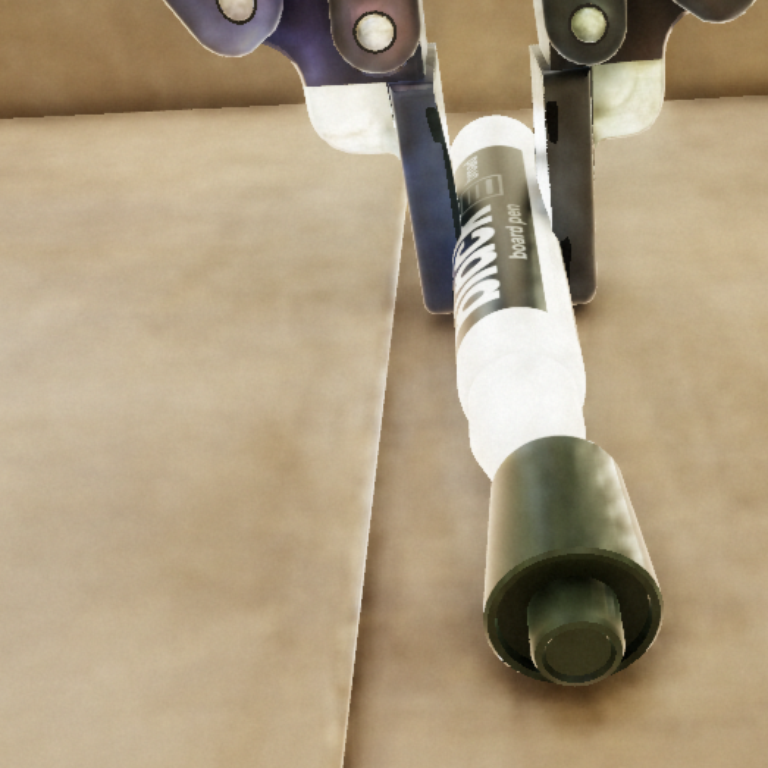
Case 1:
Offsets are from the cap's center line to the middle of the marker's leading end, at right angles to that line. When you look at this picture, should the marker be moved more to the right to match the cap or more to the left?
right
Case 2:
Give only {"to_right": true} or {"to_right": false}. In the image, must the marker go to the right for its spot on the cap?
{"to_right": true}
